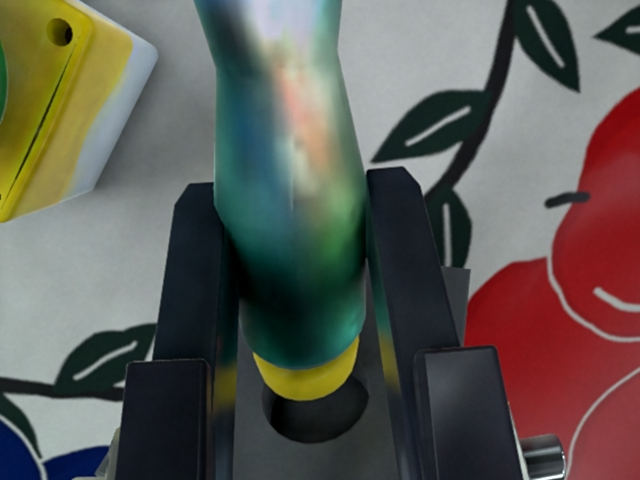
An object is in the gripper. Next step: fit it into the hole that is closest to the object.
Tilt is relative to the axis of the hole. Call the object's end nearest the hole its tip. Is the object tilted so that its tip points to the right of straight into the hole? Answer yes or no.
no
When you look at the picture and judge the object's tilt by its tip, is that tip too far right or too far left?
The tip is too far left.
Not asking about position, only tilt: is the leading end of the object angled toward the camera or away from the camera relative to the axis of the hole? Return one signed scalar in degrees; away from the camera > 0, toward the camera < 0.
-4
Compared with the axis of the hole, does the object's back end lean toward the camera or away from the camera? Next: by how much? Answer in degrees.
4° away
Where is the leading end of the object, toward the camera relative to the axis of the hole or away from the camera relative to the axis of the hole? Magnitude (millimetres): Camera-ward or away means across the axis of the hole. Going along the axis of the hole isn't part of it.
2.1 mm away
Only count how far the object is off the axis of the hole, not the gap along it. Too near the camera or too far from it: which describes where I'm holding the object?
Too far from it.
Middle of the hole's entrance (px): (315, 389)
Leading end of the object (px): (308, 363)
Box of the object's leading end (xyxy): [263, 328, 353, 404]
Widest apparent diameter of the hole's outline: 111 px
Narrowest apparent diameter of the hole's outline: 97 px
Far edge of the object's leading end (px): (299, 330)
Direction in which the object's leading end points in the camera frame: [0.10, 0.80, 0.59]
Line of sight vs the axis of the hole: 33°
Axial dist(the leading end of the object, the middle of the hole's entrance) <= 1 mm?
No
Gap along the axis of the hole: 8.3 mm
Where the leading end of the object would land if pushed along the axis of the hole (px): (313, 382)
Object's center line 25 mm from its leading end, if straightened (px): (290, 294)
